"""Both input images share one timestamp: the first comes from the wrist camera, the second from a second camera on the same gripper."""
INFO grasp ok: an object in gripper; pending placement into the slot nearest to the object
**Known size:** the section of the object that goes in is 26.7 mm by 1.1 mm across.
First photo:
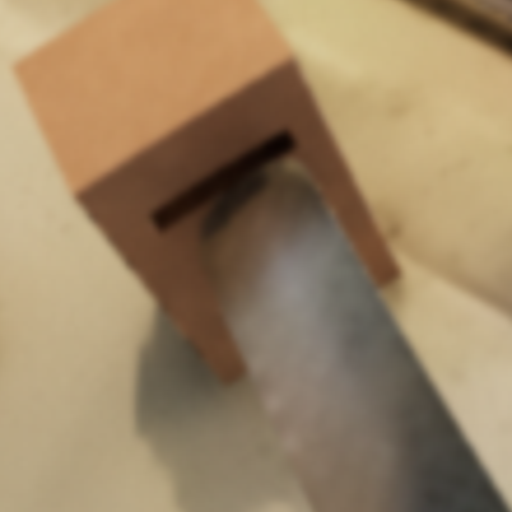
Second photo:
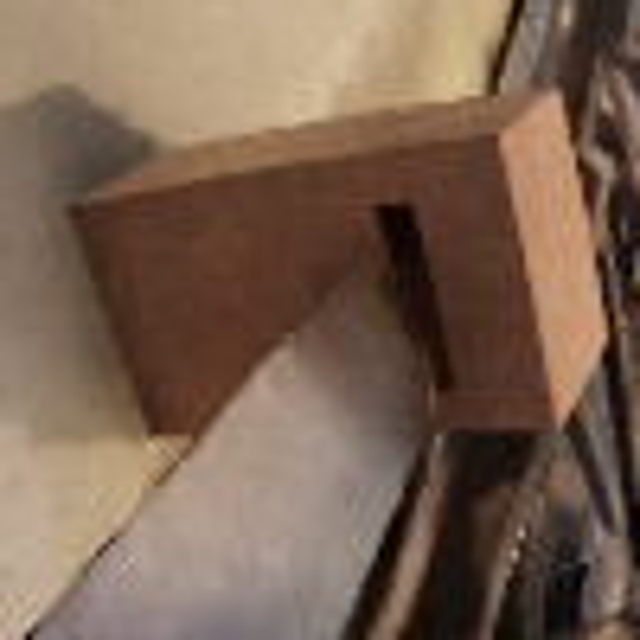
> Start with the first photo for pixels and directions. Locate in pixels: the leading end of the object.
(235, 185)
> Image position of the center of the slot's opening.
(222, 180)
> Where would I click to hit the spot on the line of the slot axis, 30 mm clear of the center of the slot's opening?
(285, 286)
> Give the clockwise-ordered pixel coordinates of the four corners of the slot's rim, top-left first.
(145, 216), (288, 126), (298, 145), (158, 233)
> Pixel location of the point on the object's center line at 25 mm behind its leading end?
(276, 261)
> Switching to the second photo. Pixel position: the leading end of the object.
(408, 315)
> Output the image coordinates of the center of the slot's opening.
(418, 300)
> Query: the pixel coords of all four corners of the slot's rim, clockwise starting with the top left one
(375, 206), (413, 201), (457, 392), (421, 393)
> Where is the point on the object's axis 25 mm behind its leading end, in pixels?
(377, 370)
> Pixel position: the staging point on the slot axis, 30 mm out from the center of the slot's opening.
(347, 376)
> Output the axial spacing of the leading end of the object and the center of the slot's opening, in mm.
2
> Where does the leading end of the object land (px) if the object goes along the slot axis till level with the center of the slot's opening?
(411, 311)
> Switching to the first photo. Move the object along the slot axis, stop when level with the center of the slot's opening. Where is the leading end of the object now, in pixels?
(232, 179)
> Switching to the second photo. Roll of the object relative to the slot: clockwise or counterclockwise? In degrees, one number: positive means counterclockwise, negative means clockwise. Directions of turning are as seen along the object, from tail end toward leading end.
13
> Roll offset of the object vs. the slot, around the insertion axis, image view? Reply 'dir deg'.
ccw 13
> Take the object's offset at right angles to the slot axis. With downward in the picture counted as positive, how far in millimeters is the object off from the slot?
+2 mm
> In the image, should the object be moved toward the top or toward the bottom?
Top
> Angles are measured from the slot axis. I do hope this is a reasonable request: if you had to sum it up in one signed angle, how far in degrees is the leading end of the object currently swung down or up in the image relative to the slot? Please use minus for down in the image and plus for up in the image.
-6°
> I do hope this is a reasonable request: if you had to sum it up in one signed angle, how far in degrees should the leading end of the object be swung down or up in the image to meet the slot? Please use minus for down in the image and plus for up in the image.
+6°
